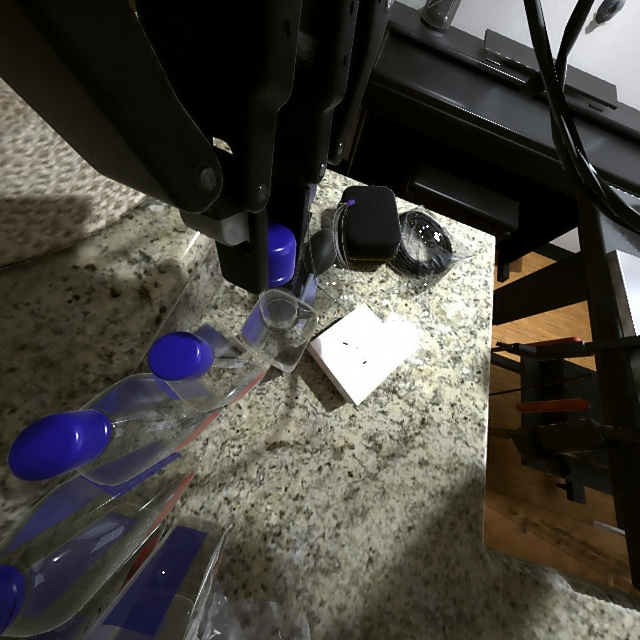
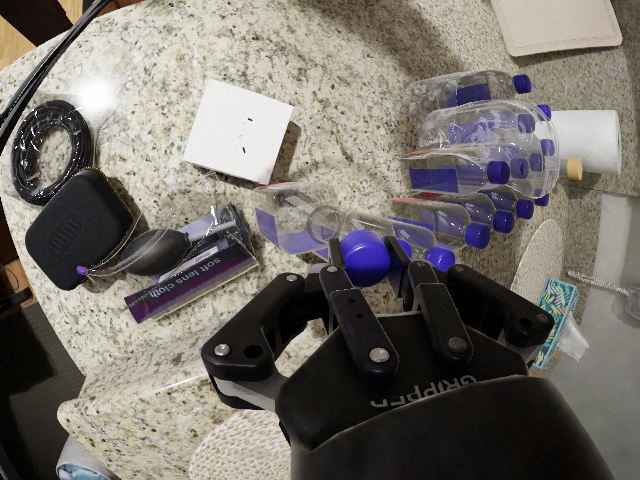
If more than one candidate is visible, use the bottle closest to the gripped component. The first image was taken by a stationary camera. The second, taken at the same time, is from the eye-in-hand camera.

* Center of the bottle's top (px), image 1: (279, 304)
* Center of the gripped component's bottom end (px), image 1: (264, 268)
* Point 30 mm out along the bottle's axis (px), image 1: (277, 284)
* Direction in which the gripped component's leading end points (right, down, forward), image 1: [-0.18, 0.64, 0.74]
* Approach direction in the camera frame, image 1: [-0.16, 0.29, 0.94]
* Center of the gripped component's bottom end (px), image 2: (360, 252)
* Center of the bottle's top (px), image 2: (336, 228)
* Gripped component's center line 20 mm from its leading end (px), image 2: (366, 267)
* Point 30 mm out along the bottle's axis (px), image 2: (357, 236)
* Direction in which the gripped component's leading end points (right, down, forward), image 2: [-0.05, -0.40, 0.92]
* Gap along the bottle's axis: 3.6 cm
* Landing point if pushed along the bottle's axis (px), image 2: (334, 240)
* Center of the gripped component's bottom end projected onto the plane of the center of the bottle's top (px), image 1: (269, 295)
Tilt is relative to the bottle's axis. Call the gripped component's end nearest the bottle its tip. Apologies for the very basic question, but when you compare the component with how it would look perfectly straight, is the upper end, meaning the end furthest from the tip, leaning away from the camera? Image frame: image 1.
Yes
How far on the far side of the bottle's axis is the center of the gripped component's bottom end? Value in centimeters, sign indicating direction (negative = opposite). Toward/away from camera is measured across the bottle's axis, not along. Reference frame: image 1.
0.7
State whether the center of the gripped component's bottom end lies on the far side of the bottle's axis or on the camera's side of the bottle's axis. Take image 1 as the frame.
Far side
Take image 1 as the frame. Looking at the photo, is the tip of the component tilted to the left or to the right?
To the left.
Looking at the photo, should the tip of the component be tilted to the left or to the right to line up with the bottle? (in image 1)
To the right.
